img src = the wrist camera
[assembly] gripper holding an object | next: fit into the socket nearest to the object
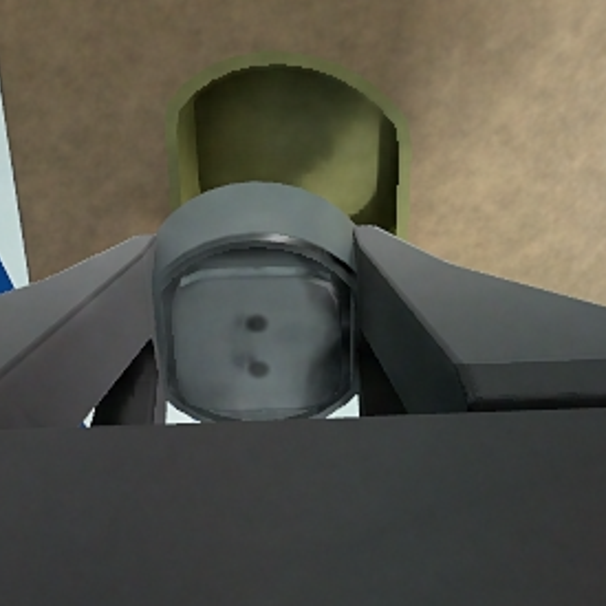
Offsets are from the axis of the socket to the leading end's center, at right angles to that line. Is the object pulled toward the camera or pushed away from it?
pushed
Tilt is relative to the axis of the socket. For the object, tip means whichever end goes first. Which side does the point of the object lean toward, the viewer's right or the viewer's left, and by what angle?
The viewer's left, 12°
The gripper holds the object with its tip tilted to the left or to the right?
The tip is tilted to the left.
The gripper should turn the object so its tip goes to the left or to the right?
So the tip goes to the right.
